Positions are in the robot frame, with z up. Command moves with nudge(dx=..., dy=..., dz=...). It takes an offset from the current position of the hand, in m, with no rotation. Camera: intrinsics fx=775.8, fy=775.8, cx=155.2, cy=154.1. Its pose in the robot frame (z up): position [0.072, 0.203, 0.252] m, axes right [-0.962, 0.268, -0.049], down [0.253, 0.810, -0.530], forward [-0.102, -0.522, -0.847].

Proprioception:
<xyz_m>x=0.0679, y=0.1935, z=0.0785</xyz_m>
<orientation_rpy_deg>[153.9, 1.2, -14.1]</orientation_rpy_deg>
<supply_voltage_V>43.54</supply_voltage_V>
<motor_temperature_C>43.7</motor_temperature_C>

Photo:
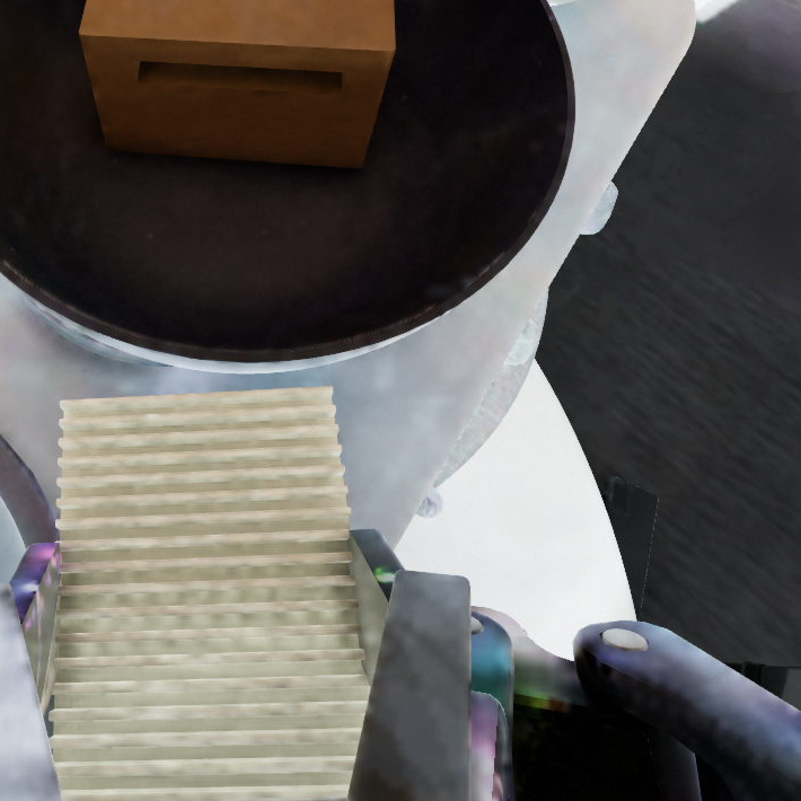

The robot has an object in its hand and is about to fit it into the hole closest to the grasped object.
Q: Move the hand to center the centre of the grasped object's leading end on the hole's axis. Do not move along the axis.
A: nudge(dx=-0.0019, dy=0.0008, dz=-0.0088)

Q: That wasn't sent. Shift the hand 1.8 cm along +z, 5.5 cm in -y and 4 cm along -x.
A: nudge(dx=-0.0400, dy=-0.0550, dz=0.0180)
